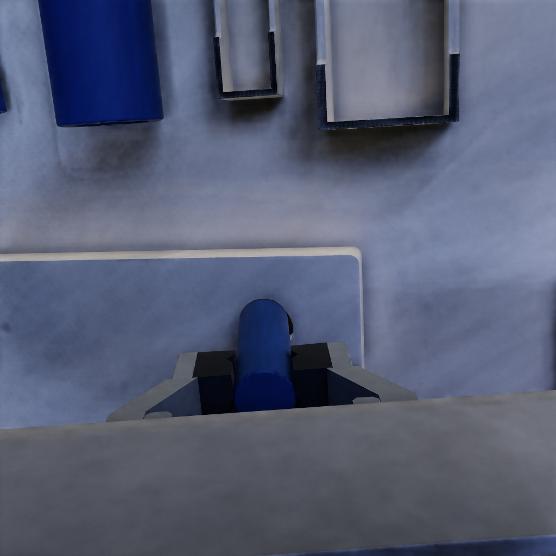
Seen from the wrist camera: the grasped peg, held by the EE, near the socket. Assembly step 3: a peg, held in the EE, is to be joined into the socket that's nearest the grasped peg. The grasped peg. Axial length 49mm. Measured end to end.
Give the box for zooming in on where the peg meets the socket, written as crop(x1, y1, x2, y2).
crop(160, 260, 320, 420)
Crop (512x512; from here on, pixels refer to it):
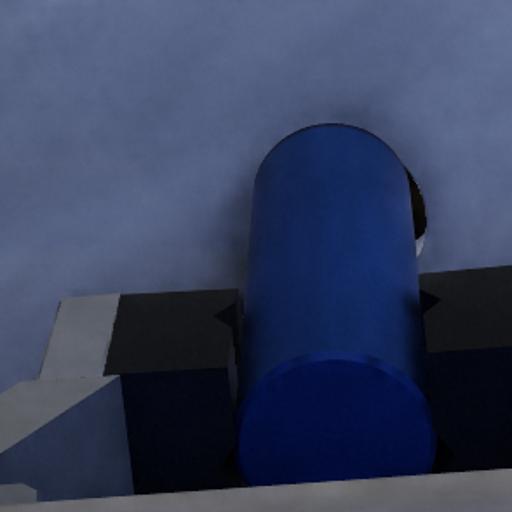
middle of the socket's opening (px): x=343, y=218
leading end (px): x=331, y=194
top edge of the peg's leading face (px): x=331, y=121
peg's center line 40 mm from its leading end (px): x=334, y=387
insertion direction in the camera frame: [0.18, -0.23, 0.95]
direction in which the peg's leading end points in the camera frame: [-0.03, -0.32, 0.95]
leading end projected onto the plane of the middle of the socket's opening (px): x=342, y=178

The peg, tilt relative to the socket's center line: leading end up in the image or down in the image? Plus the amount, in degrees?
up, 5°

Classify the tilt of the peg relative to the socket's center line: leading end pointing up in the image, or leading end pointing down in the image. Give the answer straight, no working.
up

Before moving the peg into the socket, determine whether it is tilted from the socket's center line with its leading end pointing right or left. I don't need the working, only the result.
left

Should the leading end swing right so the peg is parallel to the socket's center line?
yes

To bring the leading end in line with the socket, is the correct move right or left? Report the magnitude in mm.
0.0 mm

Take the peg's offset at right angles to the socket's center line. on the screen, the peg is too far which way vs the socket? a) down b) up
b
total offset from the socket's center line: 4.4 mm
